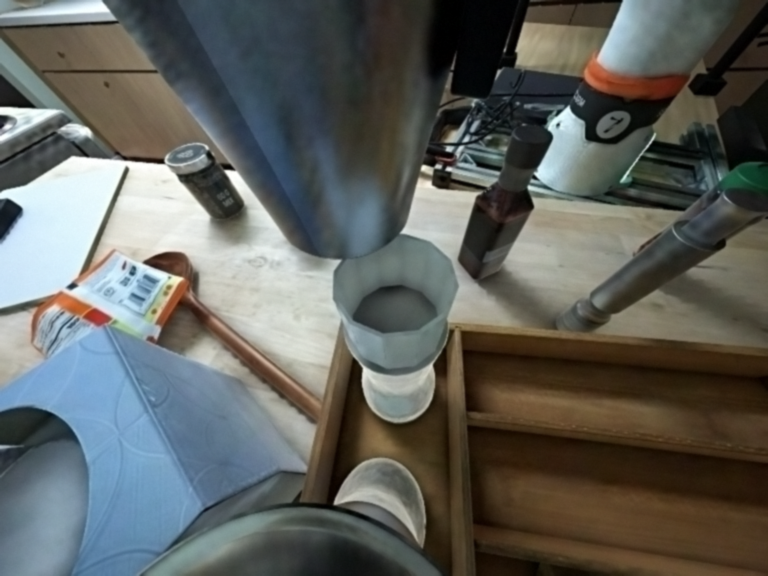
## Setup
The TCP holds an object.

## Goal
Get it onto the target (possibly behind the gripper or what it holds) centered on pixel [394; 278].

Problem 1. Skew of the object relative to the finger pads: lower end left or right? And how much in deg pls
0°
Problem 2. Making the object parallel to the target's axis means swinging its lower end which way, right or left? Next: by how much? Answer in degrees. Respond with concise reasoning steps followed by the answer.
Lower end at (344, 208)
50 mm back along its center line: (310, 9)
If it were straight, that would be at (299, 7)
The difference has a component of 11.6 px right
At about 5.01 px/mm, that's 11.6 / 5.01 = 2.3 mm
Its upper end leans asin(2.3 / 50) = 3° that way, so its lower end points left
So: 3° right
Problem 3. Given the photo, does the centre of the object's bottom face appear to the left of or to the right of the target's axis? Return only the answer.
Left
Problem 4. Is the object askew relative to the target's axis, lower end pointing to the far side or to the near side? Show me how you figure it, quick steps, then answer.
Lower end at (344, 208)
50 mm back along its center line: (310, 9)
If it were straight, that would be at (299, 7)
The difference has a component of 2.6 px to the near side
At about 1.07 px/mm, that's 2.6 / 1.07 = 2.4 mm
Its upper end leans asin(2.4 / 50) = 3° that way, so its lower end points to the far side
So: Far side
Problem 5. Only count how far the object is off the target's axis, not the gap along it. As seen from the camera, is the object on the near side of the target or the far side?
far
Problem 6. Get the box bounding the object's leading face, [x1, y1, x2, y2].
[279, 168, 409, 260]
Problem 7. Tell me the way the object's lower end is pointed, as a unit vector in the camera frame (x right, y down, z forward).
[0.00, 0.51, 0.86]
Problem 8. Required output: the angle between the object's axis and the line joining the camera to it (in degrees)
49
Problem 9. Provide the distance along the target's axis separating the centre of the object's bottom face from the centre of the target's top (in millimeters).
8.5
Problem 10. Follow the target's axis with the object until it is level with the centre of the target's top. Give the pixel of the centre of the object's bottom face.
(348, 225)
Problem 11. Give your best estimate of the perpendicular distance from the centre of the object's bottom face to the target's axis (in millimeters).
32.0
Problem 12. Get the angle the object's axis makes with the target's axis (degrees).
4
